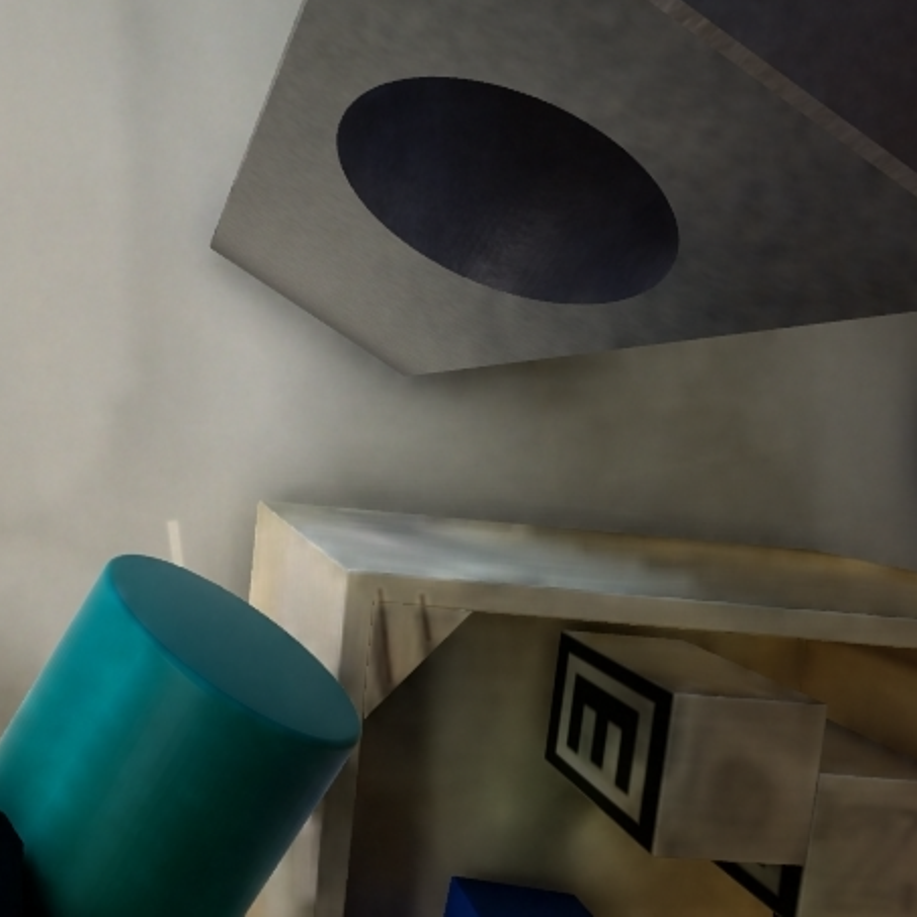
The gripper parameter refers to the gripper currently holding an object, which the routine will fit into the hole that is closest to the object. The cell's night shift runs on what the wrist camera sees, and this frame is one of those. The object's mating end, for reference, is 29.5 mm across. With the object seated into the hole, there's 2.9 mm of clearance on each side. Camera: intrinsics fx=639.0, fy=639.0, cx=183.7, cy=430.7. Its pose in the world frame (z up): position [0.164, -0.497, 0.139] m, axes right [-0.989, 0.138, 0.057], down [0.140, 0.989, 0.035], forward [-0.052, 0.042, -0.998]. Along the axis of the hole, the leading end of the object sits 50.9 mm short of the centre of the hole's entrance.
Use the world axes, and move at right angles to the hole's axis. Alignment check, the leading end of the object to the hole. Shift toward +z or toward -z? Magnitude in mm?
-z, 2 mm
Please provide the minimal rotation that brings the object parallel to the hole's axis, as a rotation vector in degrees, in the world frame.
[3, -3, -2]
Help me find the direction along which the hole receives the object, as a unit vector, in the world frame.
[-0.65, -0.76, 0.00]
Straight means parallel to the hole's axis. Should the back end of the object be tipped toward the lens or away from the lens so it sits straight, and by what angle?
Toward the lens, 4°
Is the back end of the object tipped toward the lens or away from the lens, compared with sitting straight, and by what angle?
Away from the lens, 4°
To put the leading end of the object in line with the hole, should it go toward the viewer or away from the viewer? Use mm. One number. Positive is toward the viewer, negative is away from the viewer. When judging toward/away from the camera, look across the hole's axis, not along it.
-2
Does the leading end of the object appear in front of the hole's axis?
Yes
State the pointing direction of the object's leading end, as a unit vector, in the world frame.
[-0.62, -0.78, 0.07]
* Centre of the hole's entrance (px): (485, 207)
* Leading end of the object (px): (234, 634)
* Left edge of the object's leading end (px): (116, 553)
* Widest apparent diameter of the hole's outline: 361 px
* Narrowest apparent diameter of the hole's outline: 193 px
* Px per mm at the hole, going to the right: 9.9
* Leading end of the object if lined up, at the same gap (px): (222, 621)
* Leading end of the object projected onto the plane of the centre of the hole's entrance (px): (505, 207)
